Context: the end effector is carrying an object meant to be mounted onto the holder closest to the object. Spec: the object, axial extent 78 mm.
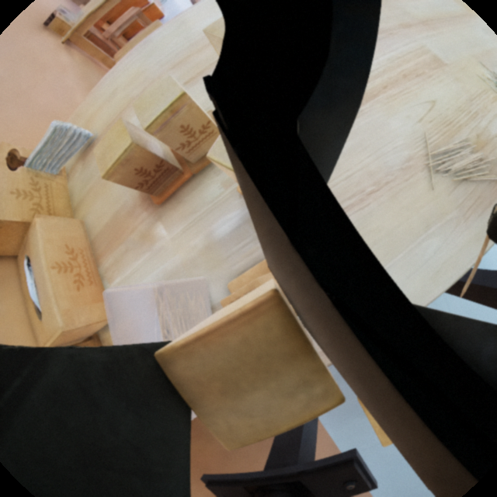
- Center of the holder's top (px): (250, 310)
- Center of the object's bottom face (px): (261, 325)
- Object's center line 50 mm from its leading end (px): (256, 353)
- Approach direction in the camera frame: [0.29, 0.02, 0.96]
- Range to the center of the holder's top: 14.5 cm
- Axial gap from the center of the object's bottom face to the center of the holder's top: 5 mm
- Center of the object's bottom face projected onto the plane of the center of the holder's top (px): (263, 322)
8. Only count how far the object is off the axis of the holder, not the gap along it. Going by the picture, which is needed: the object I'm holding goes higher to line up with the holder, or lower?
higher
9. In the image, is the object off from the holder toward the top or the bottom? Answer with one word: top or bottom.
bottom
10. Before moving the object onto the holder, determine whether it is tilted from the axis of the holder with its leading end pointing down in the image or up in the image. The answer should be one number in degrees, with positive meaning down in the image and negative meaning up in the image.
5
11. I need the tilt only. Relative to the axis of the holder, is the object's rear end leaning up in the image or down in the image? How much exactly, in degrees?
Up, 5°
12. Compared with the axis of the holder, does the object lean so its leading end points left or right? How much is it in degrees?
Left, 11°
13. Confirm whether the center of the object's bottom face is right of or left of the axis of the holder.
Right
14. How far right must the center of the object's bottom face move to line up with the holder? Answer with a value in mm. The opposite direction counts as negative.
-9
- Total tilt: 12°
